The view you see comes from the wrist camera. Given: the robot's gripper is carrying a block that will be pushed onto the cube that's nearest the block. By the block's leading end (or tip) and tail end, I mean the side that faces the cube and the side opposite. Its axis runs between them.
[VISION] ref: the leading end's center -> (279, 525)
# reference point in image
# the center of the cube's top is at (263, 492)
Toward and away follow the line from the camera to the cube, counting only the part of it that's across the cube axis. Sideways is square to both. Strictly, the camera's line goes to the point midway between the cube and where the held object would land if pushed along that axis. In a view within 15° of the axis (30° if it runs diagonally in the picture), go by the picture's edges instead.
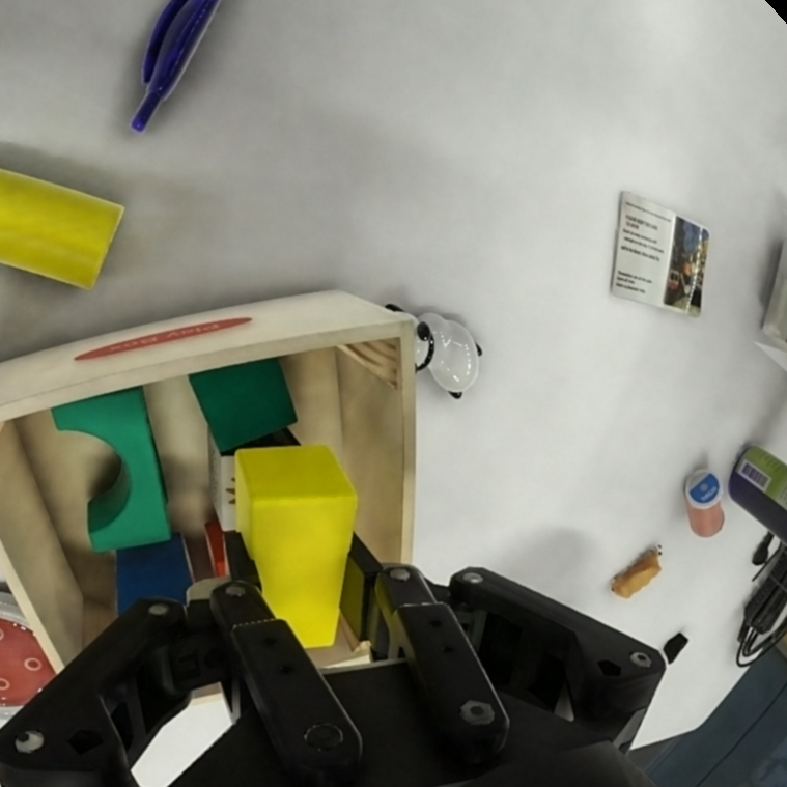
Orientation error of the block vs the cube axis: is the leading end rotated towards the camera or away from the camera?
towards
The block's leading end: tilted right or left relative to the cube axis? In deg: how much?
right, 6 degrees
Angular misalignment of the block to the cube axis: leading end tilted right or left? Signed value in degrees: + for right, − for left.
6
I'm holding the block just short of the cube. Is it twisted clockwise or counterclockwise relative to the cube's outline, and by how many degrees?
Counterclockwise, 2 degrees.
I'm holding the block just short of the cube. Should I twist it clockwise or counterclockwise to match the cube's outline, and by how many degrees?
Clockwise, 2 degrees.
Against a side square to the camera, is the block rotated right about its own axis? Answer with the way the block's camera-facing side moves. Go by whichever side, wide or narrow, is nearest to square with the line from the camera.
yes
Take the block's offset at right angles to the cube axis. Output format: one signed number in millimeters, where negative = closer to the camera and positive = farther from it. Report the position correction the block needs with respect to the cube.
-3.9
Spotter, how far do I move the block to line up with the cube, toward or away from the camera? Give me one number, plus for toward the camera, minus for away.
+3.9 mm
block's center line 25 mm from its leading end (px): (293, 575)
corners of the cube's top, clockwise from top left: (220, 455), (308, 449), (302, 524), (221, 532)
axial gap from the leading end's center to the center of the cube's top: 16.8 mm
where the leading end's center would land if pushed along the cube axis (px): (267, 500)
